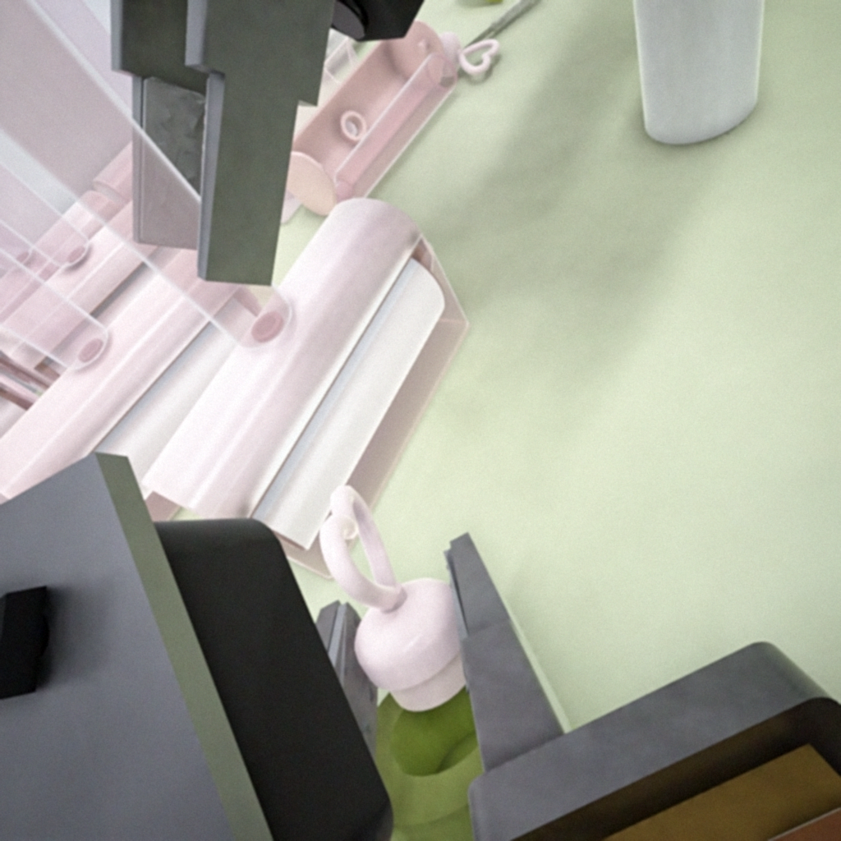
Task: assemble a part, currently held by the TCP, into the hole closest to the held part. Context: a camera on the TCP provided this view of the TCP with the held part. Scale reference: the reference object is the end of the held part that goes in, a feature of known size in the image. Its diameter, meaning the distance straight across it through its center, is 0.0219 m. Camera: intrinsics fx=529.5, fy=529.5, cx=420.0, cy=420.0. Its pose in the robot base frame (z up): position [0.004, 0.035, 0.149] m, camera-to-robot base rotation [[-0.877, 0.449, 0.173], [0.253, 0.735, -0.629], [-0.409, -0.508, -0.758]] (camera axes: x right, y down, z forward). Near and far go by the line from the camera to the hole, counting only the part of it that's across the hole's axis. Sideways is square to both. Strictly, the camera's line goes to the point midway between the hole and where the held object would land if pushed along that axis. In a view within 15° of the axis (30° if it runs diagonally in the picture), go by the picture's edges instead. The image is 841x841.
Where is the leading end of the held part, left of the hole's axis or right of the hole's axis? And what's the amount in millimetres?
Right, 3.6 mm
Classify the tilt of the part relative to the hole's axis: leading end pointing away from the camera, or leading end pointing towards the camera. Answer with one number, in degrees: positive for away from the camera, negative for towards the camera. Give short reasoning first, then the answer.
Leading end at [435, 669]
30 mm back along its center line: [358, 546]
If it were straight, that would be at [355, 544]
The difference has a component of 2.4 px towards the camera
At about 1.69 px/mm, that's 2.4 / 1.69 = 1.4 mm
Its rear end leans asin(1.4 / 30) = 3° that way, so its leading end points away from the camera
Answer: 3
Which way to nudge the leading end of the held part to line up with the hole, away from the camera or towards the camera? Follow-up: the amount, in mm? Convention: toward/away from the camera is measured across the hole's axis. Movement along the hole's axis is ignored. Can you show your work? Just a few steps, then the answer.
Leading end at [435, 669], hole at [443, 717]
Gap along the axis ≈ 5.8 mm
Pushed straight in, it lands at [450, 691]
Its miss has a component of 15.9 px away from the camera
Scale that way ≈ 3.33 px/mm
Offset = 15.9 / 3.33 = 4.8 mm
Answer: Towards, 4.8 mm
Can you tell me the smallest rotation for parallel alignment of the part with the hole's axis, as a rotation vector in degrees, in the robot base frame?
[2, 1, 1]
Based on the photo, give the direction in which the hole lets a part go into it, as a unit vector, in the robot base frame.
[-0.02, 0.64, -0.77]
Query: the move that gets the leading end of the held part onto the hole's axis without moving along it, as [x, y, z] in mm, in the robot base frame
[1.3, 4.5, 3.7]
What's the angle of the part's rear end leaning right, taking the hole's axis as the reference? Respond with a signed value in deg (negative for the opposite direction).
0
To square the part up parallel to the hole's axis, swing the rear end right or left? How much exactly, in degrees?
0°
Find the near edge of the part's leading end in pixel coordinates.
[453, 695]
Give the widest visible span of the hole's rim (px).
130 px
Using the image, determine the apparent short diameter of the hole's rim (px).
80 px
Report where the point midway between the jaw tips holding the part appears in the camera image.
[411, 602]
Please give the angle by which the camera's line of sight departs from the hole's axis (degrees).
54°
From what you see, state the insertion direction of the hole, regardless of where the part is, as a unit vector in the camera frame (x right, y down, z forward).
[0.50, 0.85, 0.18]
